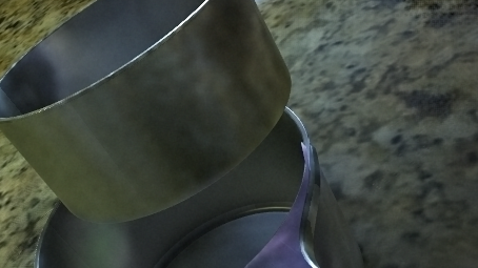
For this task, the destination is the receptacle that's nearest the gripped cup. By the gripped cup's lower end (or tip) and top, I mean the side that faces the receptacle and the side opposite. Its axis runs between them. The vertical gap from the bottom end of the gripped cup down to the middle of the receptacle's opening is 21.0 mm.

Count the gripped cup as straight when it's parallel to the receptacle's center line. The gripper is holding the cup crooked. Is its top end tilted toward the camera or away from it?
away
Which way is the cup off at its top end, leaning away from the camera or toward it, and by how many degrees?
Away from the camera, 7.9°
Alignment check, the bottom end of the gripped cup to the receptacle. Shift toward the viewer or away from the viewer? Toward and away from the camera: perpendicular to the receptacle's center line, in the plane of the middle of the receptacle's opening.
Away
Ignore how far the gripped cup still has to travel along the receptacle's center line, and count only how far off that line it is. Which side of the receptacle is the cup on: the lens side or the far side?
the lens side
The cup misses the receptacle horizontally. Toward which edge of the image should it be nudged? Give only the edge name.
left
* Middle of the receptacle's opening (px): (162, 198)
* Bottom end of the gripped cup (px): (177, 140)
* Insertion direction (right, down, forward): [0.54, 0.76, 0.36]
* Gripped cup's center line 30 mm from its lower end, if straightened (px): (116, 50)
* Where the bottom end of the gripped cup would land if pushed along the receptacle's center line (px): (217, 197)
